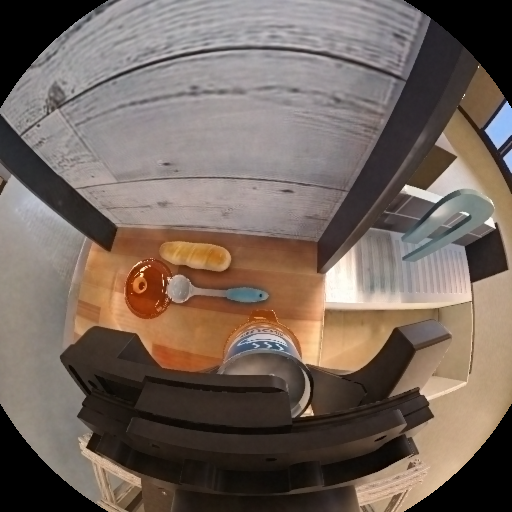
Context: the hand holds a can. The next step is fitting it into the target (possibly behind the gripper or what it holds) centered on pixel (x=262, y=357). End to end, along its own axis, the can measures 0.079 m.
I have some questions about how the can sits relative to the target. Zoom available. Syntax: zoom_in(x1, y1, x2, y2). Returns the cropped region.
zoom_in(190, 300, 320, 430)
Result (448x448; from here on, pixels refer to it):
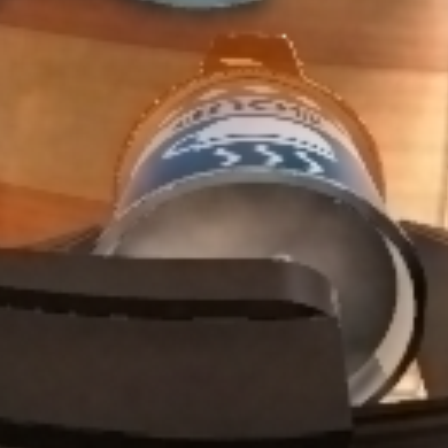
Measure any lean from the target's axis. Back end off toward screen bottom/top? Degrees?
Toward screen bottom, 12°
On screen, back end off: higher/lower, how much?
Lower, 12°
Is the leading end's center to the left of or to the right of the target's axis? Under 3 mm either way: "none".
none
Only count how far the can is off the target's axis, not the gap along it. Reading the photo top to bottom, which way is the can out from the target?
Toward the top
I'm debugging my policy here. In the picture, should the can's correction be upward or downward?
Downward
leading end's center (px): [249, 184]
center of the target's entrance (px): [249, 199]
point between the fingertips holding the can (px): [246, 242]
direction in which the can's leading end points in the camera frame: [0.02, 0.11, 0.99]
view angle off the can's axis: 21°
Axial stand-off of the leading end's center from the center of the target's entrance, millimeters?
Unclear when looking along the axis: about 0 to 16 mm. A side view would settle it.
